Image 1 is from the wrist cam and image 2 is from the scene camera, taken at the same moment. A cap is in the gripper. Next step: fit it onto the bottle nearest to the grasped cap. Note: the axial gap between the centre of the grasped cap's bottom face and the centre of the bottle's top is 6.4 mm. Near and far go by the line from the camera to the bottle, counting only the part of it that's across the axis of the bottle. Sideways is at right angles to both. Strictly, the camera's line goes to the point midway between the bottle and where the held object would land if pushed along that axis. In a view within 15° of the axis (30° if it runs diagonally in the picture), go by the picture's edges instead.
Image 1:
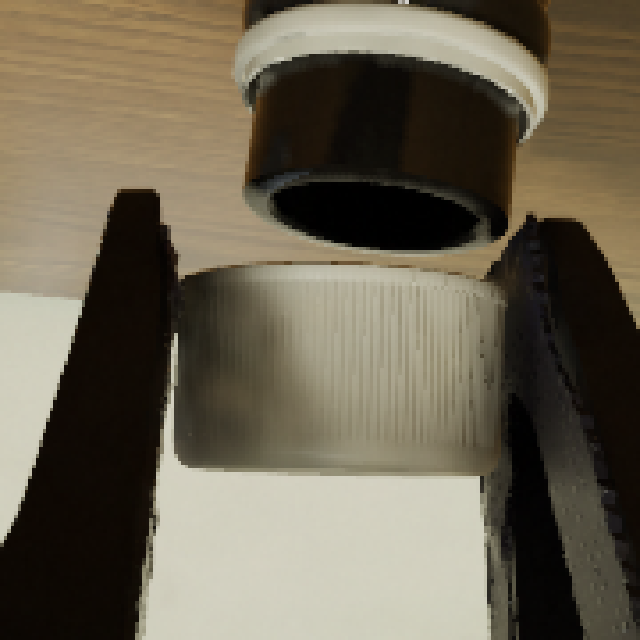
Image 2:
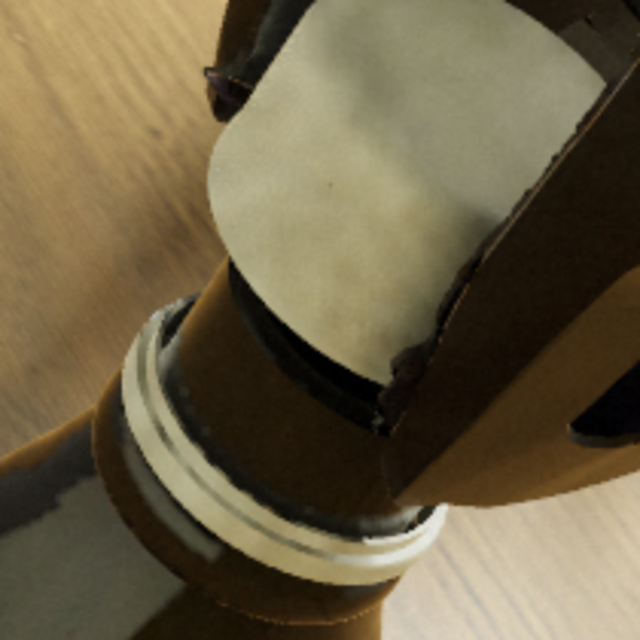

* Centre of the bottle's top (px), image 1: (375, 219)
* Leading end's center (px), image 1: (342, 290)
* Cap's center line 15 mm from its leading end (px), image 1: (337, 459)
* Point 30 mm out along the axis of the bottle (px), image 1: (336, 560)
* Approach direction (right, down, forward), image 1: [0.11, -0.95, 0.29]
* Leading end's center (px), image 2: (382, 244)
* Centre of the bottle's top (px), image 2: (369, 322)
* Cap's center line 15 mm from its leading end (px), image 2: (484, 109)
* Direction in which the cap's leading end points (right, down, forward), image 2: [-0.43, 0.65, 0.63]
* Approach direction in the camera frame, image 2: [-0.47, 0.71, 0.53]
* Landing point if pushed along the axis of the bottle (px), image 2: (340, 302)
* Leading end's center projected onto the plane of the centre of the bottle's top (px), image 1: (350, 222)
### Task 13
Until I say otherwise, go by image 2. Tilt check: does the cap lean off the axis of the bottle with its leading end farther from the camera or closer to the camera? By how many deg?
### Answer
Farther, 7°
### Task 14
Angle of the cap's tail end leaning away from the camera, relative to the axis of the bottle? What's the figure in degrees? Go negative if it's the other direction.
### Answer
-7
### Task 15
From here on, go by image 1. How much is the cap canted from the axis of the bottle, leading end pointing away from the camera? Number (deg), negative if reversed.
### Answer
-5
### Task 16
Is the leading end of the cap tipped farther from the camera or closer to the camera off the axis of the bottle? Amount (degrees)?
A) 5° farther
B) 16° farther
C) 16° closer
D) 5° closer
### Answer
D
